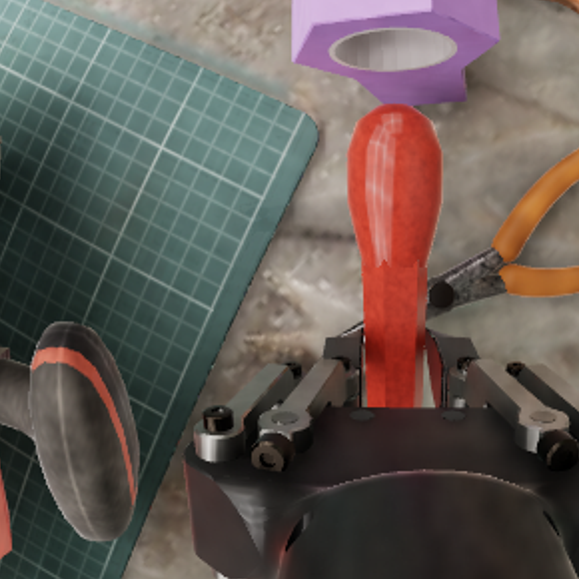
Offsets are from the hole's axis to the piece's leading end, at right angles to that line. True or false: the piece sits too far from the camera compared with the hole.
True
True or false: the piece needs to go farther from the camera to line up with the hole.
False
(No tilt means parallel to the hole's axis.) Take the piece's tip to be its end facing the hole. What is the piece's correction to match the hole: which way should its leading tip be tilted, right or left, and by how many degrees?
Left, 2 degrees
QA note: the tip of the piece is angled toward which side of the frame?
Right
